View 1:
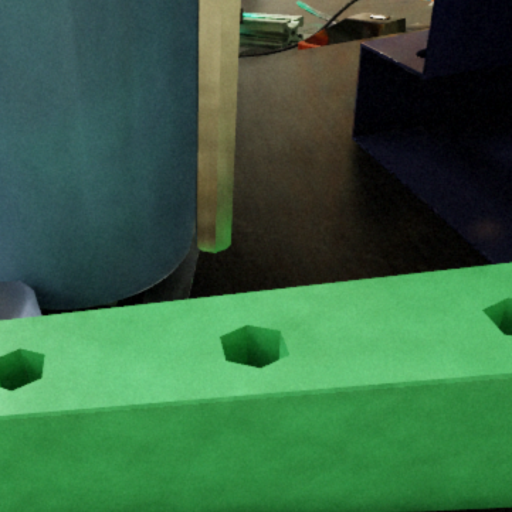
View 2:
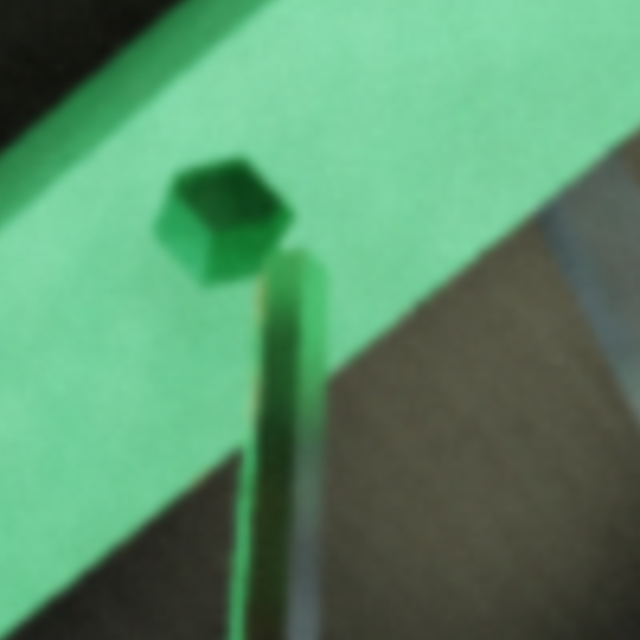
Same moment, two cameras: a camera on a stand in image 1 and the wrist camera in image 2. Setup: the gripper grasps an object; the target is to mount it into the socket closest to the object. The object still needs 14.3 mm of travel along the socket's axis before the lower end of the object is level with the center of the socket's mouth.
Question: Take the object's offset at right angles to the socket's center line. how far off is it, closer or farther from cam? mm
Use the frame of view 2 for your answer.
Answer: closer, 1.5 mm
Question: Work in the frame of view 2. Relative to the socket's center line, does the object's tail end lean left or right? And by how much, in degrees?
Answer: 1 degree left
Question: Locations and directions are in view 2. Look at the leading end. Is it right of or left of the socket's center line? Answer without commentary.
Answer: right
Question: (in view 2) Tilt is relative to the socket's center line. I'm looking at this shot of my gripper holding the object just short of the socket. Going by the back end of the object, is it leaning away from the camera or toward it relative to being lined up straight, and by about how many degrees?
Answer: Away from the camera, 5°
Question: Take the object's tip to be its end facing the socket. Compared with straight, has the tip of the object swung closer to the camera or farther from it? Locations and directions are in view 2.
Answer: closer
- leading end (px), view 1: (212, 247)
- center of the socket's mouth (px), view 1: (253, 345)
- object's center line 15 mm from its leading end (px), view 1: (216, 125)
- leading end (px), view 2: (293, 273)
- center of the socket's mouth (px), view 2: (223, 222)
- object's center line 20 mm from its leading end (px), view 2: (274, 404)
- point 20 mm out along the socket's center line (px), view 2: (209, 316)
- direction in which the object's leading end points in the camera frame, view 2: [0.09, -0.42, 0.90]
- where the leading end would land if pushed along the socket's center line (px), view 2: (298, 208)
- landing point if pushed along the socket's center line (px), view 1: (216, 337)
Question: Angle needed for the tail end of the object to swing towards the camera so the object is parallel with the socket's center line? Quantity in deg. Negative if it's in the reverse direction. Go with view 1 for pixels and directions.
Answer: +3
